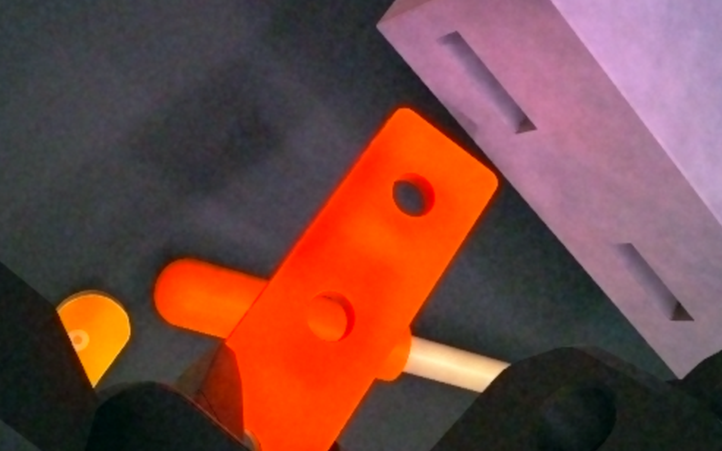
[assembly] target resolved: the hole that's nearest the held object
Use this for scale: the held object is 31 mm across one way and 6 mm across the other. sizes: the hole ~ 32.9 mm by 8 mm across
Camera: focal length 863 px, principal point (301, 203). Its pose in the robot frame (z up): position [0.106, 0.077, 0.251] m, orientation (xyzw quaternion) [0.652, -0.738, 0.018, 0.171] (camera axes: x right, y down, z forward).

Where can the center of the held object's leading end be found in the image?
(448, 145)
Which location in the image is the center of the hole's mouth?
(486, 84)
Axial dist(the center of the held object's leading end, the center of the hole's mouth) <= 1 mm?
No
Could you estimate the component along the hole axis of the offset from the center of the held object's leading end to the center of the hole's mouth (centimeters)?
1.39 cm
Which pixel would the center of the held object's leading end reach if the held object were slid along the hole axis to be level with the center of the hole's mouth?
(474, 106)
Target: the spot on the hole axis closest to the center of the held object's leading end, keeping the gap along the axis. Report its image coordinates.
(460, 124)
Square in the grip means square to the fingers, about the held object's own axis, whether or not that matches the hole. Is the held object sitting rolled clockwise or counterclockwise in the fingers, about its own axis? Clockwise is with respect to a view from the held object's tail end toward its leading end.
Counterclockwise
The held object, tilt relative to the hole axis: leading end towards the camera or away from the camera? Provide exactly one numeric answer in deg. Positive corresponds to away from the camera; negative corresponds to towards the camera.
-1
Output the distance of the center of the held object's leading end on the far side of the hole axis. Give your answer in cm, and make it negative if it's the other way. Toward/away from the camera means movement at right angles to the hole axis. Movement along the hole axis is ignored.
1.01
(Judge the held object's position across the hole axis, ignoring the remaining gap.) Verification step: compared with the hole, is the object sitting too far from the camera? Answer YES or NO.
YES
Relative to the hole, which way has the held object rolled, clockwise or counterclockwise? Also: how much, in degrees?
Counterclockwise, 18°
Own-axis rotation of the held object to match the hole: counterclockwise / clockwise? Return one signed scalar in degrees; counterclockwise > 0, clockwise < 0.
-18
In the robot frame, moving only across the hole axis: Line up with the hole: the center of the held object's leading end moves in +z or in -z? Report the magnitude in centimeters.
+z, 0.81 cm
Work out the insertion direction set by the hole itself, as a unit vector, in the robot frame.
[0.57, -0.72, -0.39]
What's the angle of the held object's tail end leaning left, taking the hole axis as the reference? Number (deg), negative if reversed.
1
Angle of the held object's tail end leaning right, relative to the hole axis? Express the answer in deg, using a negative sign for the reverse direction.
-1
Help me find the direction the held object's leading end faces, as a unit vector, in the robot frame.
[0.57, -0.74, -0.36]
